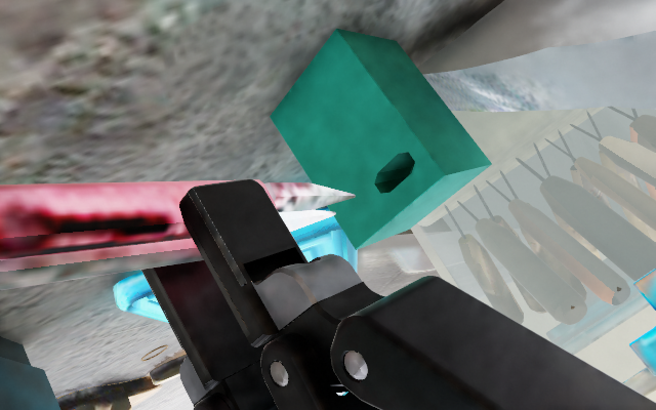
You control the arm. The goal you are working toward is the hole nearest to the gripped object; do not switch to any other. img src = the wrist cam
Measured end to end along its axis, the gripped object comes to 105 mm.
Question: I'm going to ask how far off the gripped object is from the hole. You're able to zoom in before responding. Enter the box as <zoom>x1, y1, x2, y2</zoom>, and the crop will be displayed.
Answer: <zoom>250, 70, 500, 320</zoom>
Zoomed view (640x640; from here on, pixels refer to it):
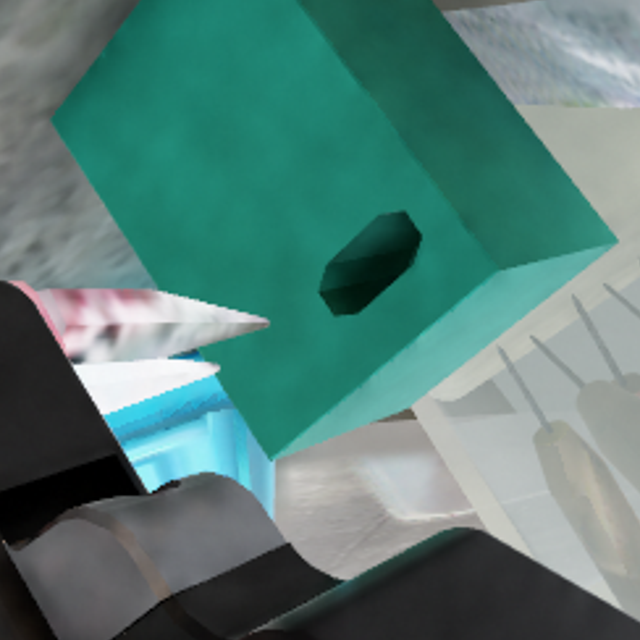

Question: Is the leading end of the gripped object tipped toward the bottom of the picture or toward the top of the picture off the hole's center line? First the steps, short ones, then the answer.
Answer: Leading end at (241, 345)
30 mm back along its center line: (75, 358)
If it were straight, that would be at (87, 385)
The difference has a component of 28.9 px toward the top of the picture
At about 8.63 px/mm, that's 28.9 / 8.63 = 3.3 mm
Its tail end leans asin(3.3 / 30) = 6° that way, so its leading end points toward the bottom of the picture
Answer: Down

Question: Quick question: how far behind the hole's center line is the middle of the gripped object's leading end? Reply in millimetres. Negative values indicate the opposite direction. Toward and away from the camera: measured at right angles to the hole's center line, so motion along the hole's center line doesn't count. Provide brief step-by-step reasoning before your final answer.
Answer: Leading end at (241, 345), hole at (368, 264)
Gap along the axis ≈ 45.0 mm
Pushed straight in, it lands at (407, 303)
Its miss has a component of 29.3 px toward the viewer
Scale that way ≈ 5.32 px/mm
Offset = 29.3 / 5.32 = 5.5 mm
Answer: -5.5

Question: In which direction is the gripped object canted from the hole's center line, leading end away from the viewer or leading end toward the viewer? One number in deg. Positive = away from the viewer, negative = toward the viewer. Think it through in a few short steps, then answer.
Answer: If it were straight, the gripped object would be seen about 38° from end-on
It's seen about 40° from end-on
Its tail end leans 40 - 38 = 2° away from the viewer, so its leading end points toward the viewer
Answer: -2

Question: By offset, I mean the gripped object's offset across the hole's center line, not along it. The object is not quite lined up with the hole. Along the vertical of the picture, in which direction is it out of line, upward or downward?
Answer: Downward

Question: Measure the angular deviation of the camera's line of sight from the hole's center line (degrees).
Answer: 31

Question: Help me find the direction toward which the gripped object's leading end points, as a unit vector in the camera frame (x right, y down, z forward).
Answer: [0.67, -0.05, 0.74]
